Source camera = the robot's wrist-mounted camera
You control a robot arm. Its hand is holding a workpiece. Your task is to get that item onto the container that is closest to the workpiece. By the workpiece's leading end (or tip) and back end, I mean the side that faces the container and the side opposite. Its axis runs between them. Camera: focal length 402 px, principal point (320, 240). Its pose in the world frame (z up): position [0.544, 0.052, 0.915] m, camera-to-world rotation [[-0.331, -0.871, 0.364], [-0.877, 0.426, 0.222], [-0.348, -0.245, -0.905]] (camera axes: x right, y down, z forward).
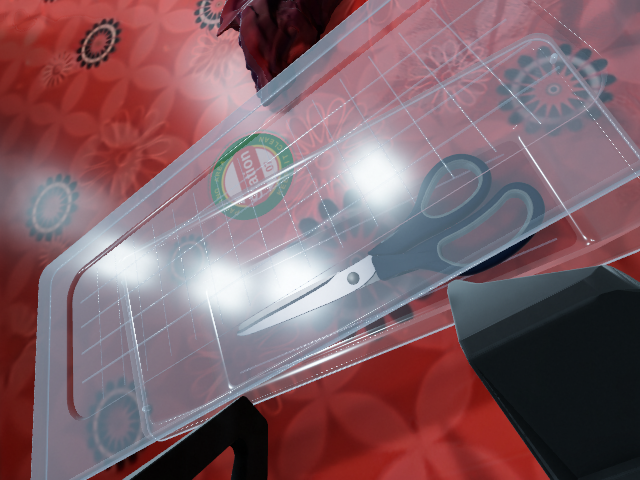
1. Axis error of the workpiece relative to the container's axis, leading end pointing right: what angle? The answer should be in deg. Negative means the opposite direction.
10
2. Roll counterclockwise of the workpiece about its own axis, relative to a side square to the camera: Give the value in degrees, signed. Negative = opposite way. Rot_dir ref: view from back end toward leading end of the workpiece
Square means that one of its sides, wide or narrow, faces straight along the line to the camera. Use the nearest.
-32
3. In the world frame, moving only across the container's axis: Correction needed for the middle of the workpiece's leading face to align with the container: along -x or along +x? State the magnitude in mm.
-x, 2.7 mm
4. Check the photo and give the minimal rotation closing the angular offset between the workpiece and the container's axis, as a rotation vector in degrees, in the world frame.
[7, -9, 0]
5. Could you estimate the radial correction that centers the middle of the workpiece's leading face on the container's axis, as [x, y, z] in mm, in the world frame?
[-2.7, -11.4, 0.0]
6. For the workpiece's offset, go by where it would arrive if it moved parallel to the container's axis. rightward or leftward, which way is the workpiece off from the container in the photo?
leftward
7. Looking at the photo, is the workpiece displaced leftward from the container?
Yes
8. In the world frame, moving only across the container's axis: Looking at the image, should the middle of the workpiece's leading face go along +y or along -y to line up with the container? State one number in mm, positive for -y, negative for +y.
11.4
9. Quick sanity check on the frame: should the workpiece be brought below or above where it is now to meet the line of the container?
Above
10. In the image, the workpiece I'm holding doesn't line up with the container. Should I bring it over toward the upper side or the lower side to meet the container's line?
upper
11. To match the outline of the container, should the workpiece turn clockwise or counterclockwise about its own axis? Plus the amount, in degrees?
clockwise, 4 degrees
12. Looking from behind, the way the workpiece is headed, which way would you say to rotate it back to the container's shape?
Clockwise.
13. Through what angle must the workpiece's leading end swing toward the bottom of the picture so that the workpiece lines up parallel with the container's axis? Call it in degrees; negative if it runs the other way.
-6
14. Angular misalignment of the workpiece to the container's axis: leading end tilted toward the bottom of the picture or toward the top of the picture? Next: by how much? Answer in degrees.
down, 6 degrees
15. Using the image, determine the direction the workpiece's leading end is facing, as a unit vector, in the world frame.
[-0.15, -0.12, -0.98]
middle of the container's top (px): (333, 245)
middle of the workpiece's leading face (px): (264, 220)
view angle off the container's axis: 23 degrees
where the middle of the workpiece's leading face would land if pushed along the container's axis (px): (313, 250)
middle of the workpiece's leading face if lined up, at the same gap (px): (290, 213)
